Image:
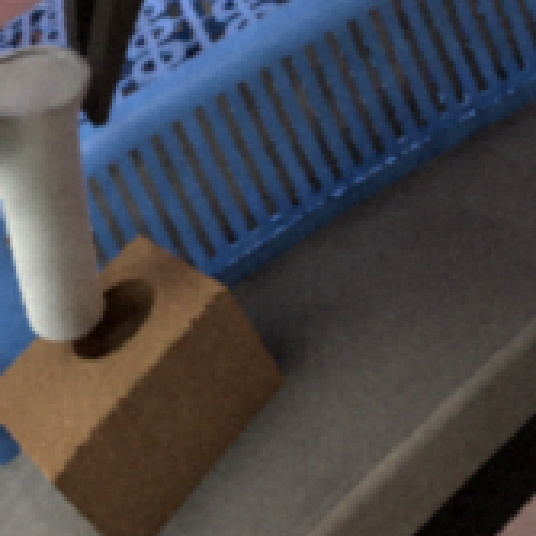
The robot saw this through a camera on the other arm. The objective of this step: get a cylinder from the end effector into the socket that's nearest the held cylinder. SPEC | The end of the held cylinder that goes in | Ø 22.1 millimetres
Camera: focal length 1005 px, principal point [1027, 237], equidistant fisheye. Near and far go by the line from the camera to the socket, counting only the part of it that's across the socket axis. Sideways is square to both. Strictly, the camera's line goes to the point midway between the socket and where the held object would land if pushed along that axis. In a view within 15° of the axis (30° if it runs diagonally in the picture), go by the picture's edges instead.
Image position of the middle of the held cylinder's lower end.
[66, 312]
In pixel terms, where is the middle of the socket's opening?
[112, 318]
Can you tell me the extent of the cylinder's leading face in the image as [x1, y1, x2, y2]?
[29, 283, 104, 342]
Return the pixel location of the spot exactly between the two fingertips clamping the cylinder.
[35, 138]
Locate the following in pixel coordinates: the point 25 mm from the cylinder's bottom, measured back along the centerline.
[50, 232]
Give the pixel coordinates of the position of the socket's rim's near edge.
[129, 340]
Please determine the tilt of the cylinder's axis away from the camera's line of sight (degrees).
49.5
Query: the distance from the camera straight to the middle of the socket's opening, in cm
28.6 cm
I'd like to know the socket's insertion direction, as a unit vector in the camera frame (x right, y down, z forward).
[-0.03, 0.74, 0.67]
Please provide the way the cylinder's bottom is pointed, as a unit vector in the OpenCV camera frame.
[-0.40, 0.78, 0.48]
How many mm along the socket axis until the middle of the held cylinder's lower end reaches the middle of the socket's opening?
6.0 mm
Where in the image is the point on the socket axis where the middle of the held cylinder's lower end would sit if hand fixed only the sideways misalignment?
[100, 300]
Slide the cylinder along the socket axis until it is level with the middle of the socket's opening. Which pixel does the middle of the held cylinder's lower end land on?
[78, 329]
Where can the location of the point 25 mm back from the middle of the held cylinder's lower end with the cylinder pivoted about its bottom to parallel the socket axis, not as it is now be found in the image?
[17, 237]
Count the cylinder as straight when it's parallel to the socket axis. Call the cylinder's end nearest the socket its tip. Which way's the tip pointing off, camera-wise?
Away from the camera.
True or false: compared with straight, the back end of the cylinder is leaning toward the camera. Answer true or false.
true
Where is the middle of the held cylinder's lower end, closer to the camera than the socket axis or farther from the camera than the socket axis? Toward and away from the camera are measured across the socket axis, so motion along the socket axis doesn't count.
Farther
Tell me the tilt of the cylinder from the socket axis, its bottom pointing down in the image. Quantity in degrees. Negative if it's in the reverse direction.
18.7
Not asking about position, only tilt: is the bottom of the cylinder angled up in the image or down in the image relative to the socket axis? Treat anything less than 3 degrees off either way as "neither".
Down
